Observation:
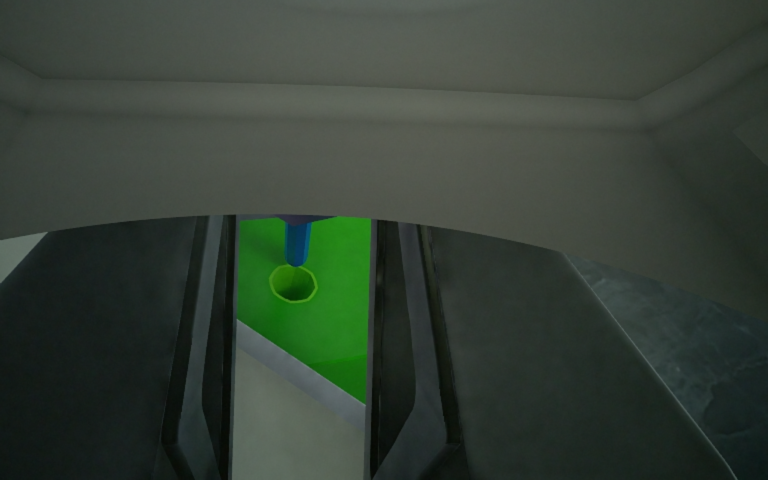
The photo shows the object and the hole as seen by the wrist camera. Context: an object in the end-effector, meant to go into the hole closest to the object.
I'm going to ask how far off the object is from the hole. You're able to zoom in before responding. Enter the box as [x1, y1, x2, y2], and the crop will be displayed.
[170, 150, 370, 350]
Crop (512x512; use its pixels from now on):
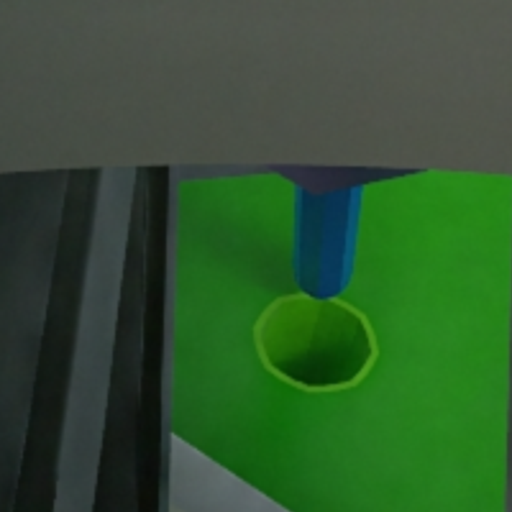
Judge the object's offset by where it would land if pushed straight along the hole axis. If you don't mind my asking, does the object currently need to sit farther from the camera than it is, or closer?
closer
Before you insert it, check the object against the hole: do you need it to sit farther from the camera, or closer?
Closer
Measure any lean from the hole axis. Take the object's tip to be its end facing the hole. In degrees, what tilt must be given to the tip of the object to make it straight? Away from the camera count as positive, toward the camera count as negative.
-23°
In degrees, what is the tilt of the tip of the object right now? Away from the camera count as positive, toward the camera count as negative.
+23°
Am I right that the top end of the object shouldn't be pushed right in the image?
No
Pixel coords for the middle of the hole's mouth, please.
x=316, y=341
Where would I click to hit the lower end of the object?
x=321, y=279
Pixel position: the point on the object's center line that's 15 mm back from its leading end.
x=326, y=223
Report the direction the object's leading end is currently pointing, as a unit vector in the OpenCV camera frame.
[-0.13, 0.33, 0.94]
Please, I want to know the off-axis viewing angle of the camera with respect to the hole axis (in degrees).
38
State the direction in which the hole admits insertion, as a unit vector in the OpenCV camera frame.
[-0.26, 0.64, 0.73]
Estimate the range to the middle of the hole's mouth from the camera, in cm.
17.6 cm
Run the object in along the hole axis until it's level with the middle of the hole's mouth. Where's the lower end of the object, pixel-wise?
x=314, y=307
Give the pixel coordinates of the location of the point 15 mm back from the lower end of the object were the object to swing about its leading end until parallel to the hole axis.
x=353, y=167
